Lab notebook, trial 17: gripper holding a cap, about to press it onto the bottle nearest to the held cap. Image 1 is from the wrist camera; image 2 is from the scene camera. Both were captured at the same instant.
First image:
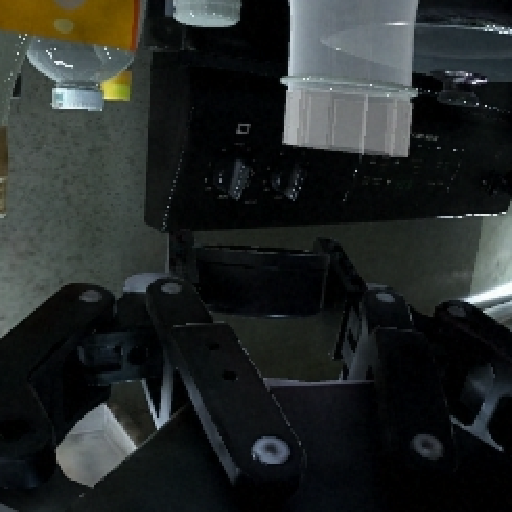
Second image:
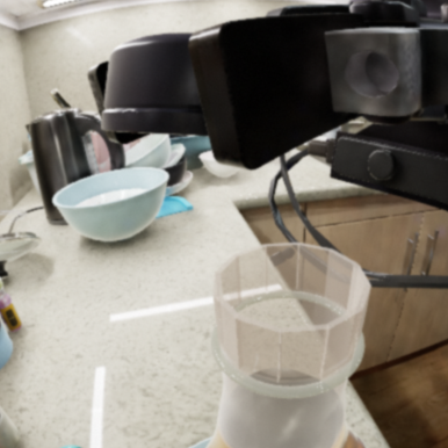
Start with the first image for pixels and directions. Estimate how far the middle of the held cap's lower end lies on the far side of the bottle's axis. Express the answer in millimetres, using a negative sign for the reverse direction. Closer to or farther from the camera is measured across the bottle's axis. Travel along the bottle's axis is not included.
+1.4
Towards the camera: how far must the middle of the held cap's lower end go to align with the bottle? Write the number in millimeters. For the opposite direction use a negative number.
+1.4
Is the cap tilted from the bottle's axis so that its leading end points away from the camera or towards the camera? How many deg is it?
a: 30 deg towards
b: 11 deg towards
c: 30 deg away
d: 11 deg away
d
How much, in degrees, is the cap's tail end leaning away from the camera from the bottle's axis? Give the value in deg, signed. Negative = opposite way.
-11
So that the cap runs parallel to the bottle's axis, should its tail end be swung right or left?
Left
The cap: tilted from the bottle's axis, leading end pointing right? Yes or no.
No
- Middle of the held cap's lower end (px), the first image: (259, 248)
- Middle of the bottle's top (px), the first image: (345, 149)
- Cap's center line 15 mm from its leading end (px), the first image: (256, 299)
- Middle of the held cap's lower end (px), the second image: (198, 132)
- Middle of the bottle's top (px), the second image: (291, 278)
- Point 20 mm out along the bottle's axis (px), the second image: (293, 193)
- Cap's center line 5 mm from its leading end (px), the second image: (199, 109)
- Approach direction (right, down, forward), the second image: [0.07, 0.86, 0.50]
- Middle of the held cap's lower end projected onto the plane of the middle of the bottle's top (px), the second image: (210, 258)
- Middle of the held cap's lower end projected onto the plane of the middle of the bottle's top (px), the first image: (270, 141)
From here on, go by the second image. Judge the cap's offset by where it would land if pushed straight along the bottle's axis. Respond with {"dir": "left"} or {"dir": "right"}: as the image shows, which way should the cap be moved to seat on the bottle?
{"dir": "right"}
